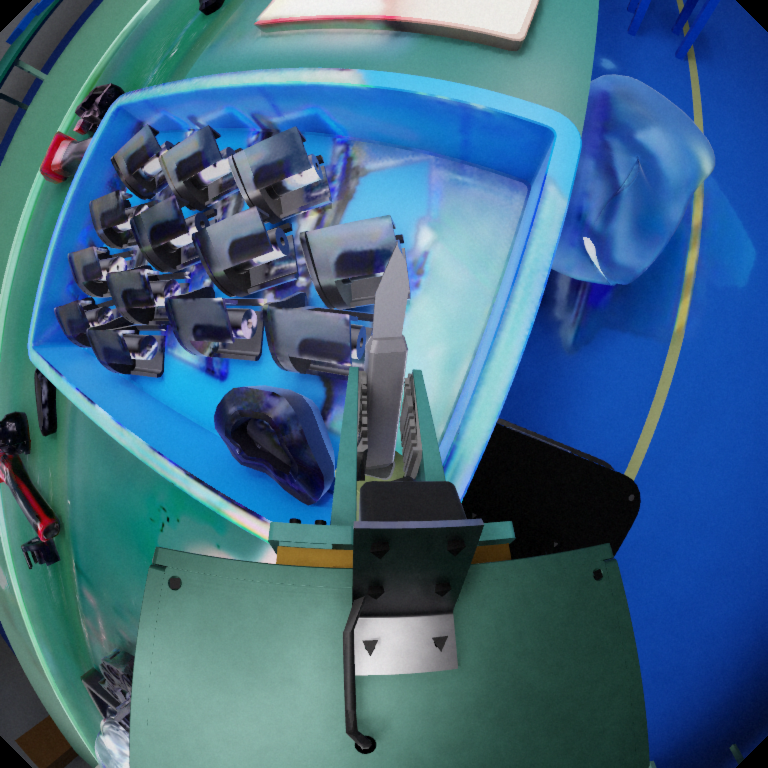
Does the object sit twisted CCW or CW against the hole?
It sits twisted 32° CCW.
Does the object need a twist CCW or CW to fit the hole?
It needs a 32° twist CW.
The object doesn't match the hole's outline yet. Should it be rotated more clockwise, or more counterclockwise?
It should be rotated more clockwise.
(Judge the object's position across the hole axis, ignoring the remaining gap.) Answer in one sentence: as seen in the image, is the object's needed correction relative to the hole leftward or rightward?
Its needed correction is leftward.
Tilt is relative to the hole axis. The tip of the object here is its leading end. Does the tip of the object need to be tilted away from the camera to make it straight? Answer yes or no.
yes
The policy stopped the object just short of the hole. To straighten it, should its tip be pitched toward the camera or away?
Its tip should be pitched away from the camera.
